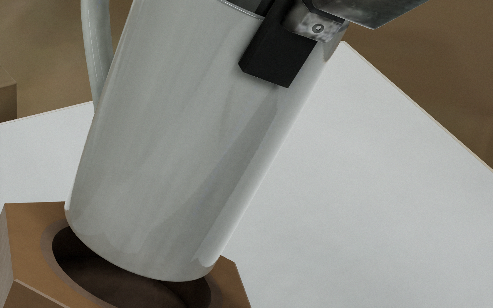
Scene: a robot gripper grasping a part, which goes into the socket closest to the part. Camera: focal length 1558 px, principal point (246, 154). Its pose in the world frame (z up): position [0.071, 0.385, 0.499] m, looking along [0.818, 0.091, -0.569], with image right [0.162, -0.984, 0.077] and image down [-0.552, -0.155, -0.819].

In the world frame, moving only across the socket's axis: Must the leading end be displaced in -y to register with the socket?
Yes
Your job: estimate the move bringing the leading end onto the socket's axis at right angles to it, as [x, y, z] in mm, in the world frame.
[-6.2, -3.2, 0.6]
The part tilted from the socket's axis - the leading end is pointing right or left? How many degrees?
Left, 1°
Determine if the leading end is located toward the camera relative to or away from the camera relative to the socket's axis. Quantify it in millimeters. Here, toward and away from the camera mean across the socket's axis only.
Away, 6.3 mm
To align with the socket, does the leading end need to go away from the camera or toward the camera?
Toward
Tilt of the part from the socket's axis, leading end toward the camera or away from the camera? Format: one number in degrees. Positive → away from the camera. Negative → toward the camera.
3
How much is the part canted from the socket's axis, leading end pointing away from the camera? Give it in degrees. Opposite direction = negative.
3
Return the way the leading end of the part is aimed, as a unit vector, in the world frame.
[-0.18, 0.29, -0.94]
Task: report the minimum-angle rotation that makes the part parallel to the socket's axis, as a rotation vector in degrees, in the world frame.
[-1, 3, 1]
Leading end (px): (140, 232)
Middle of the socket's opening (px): (132, 269)
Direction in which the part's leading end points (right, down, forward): [-0.39, 0.82, 0.42]
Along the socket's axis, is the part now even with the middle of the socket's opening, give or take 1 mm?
No
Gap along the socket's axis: 14.9 mm
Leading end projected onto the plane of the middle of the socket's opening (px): (128, 260)
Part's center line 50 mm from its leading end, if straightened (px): (182, 132)
